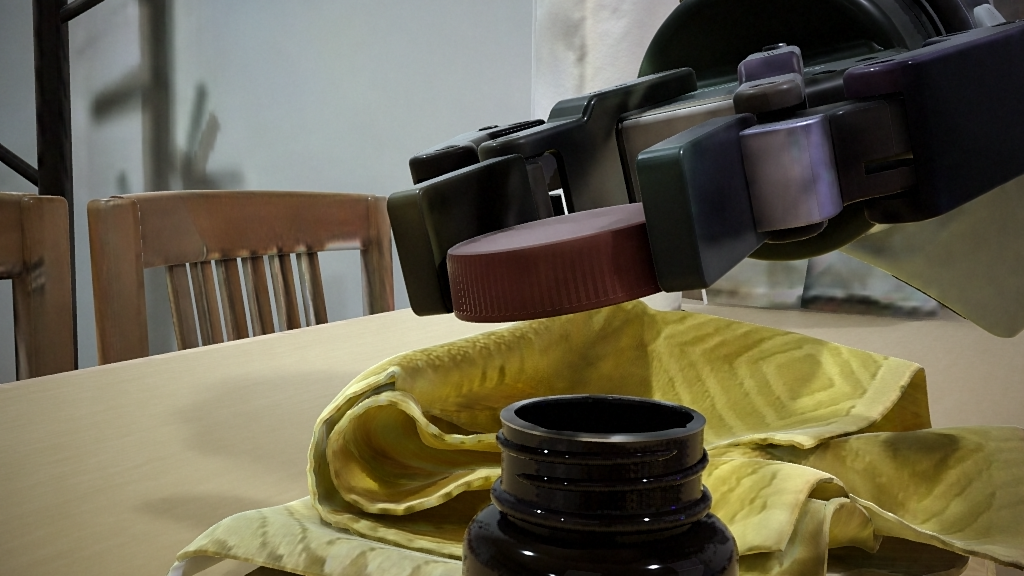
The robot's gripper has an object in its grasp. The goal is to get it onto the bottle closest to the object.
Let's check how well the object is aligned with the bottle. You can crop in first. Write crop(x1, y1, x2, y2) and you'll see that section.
crop(290, 96, 770, 576)
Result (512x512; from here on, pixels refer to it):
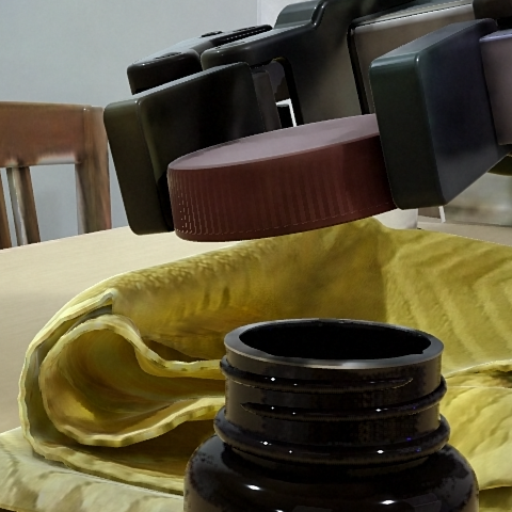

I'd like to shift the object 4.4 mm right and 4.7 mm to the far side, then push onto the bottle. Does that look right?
No. Tilt the object's rear end 12.1° right and 3.8° to the far side, pivoting on its leading end. Then make that move, and slide it straight on.

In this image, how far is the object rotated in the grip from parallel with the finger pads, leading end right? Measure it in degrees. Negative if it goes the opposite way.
-0.1
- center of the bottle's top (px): (333, 339)
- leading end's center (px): (308, 206)
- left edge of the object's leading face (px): (176, 231)
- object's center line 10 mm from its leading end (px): (295, 143)
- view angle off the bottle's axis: 78.1°

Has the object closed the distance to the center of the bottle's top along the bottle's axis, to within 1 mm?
no
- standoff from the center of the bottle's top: 21.5 mm
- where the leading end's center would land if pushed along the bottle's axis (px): (305, 344)
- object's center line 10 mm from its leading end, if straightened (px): (309, 142)
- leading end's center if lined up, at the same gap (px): (336, 204)
